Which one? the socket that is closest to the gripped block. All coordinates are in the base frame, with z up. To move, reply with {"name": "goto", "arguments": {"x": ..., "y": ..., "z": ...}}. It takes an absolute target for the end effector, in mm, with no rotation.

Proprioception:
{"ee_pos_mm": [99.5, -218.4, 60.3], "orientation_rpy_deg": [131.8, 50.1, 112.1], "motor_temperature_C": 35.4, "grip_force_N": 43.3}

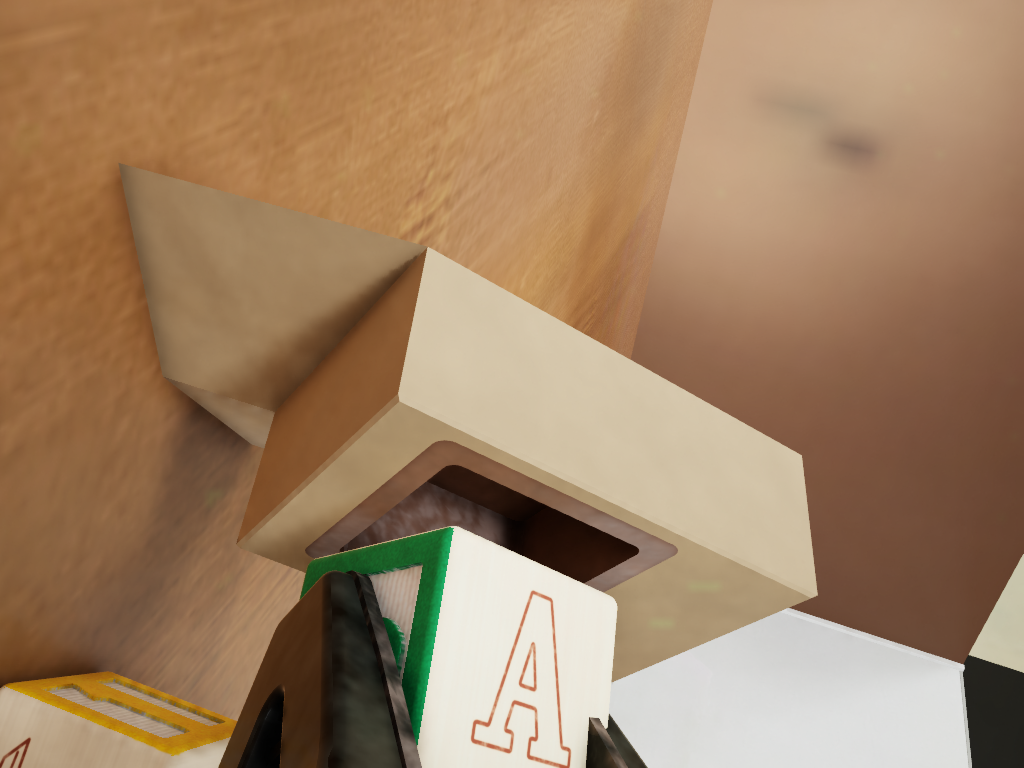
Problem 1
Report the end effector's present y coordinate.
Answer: -218.4 mm
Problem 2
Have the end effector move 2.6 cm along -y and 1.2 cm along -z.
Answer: {"name": "goto", "arguments": {"x": 99.5, "y": -244.4, "z": 48.3}}
